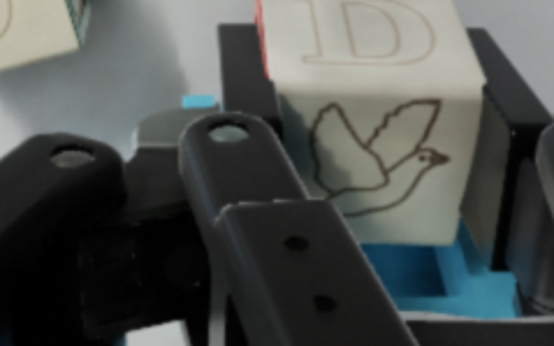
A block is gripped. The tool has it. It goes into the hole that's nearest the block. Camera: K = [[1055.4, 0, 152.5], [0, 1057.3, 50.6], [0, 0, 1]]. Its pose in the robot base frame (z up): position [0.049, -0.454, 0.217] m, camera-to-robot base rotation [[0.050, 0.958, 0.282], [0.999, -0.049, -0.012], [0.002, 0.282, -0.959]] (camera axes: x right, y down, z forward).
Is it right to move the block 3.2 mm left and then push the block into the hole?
Not yet. That move goes the wrong way. Swing the block's back end 8° towards the camera, pivoting on its leading end. Twist it 3° counterclockwise, as seen from its back end. Move the block 3.2 mm right. Then guide it straight in.

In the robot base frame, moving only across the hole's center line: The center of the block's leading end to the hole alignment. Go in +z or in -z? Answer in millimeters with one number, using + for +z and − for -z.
0.8

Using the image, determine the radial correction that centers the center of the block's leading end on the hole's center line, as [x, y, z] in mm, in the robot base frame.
[0.4, 3.0, 0.8]

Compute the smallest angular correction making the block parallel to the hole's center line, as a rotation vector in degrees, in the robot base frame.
[1, 8, 3]

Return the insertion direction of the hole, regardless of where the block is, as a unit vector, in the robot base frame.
[0.91, -0.01, -0.40]

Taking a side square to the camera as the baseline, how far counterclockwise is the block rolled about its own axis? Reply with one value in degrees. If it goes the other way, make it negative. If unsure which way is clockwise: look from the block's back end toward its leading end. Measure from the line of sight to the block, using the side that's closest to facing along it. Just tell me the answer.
12

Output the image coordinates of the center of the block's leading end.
(341, 184)

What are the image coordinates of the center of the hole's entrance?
(356, 222)

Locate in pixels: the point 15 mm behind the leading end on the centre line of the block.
(352, 110)

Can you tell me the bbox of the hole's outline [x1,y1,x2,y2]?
[253, 152, 475, 302]

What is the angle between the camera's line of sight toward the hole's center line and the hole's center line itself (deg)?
41

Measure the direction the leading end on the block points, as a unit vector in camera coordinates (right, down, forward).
[-0.02, 0.84, 0.54]

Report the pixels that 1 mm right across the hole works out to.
6.1

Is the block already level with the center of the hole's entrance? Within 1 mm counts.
No

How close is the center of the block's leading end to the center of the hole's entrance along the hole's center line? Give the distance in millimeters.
8.5 mm

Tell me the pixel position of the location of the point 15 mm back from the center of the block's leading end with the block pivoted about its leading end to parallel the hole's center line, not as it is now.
(349, 118)

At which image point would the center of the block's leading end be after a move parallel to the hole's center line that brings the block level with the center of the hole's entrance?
(337, 219)

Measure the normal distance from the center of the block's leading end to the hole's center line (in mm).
3.2
